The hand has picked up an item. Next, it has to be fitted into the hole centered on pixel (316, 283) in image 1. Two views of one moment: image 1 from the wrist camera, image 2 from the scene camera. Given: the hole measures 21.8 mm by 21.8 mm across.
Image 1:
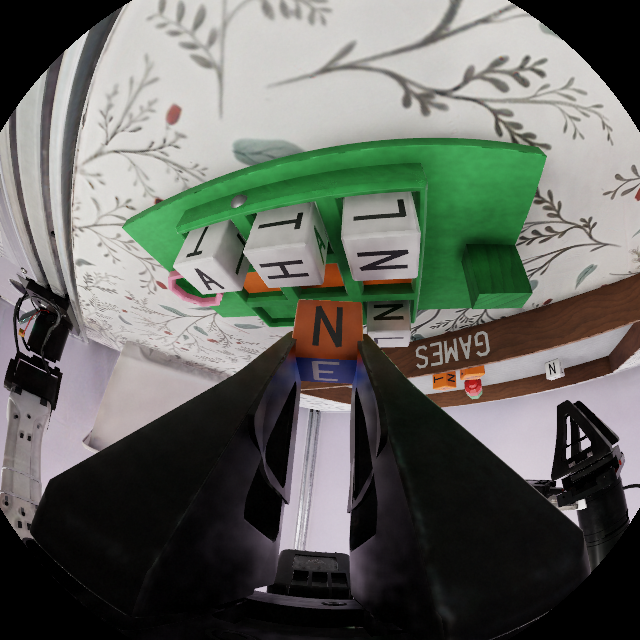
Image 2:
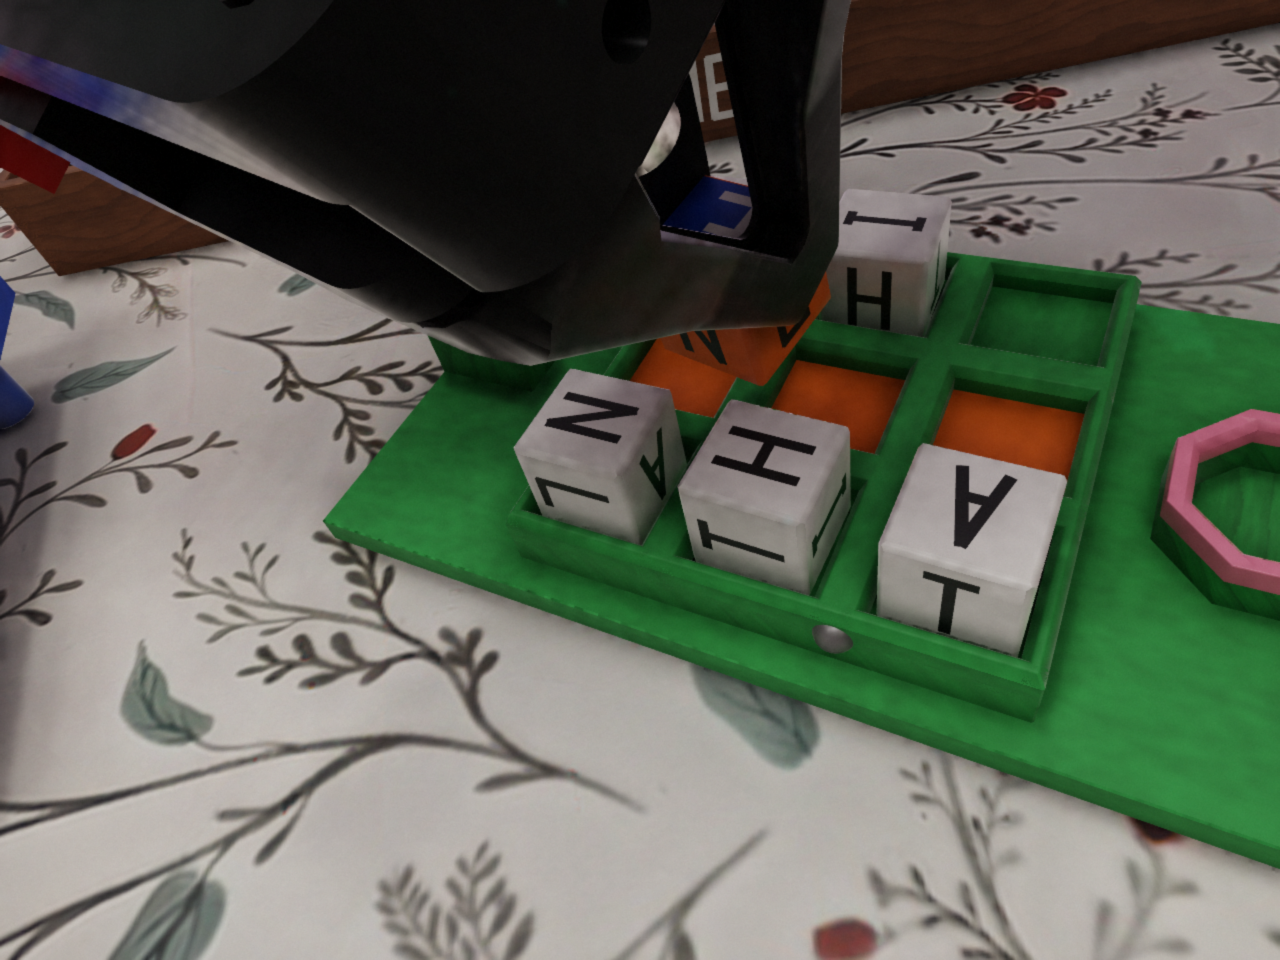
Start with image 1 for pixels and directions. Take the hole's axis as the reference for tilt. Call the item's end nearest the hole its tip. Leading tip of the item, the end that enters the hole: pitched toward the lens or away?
Away

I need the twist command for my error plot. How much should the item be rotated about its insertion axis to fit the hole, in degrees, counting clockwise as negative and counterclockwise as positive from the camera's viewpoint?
13°

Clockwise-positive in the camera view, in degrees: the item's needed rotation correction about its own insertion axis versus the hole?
-13°

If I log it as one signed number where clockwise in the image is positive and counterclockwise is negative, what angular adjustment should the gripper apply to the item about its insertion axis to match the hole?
-13°

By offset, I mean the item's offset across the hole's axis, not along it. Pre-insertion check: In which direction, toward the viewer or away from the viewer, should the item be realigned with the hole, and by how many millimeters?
Away from the viewer, 12.5 mm

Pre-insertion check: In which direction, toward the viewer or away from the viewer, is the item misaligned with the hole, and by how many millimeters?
Toward the viewer, 12.5 mm

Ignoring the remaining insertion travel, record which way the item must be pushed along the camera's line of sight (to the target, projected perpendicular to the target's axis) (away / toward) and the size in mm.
Away, 12.5 mm

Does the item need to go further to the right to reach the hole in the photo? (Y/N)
N

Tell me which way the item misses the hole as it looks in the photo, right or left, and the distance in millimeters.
Right, 6.5 millimeters
